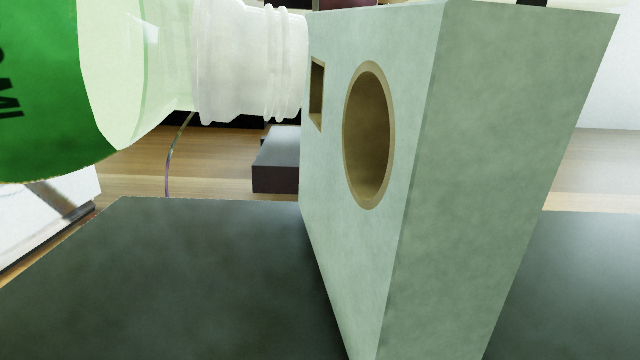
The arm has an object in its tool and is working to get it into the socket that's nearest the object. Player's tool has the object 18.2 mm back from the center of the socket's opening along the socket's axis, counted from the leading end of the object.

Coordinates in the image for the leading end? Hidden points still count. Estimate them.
(297, 69)
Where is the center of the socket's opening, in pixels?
(362, 137)
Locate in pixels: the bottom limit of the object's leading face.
(294, 118)
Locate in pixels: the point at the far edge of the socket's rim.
(344, 132)
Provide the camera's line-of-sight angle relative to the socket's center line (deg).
70 deg
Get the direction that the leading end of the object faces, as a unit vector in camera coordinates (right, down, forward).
[0.96, 0.04, 0.26]
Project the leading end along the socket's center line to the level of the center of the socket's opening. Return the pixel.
(363, 71)
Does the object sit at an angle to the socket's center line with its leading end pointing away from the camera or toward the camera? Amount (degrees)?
Away, 1 deg
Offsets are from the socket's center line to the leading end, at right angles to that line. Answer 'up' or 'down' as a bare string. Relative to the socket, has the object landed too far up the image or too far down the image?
up
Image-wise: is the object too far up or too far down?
Too far up
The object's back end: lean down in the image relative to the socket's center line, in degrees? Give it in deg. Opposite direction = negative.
-5
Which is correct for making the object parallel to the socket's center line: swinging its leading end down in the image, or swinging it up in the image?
Up
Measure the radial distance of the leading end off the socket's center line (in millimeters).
18 mm
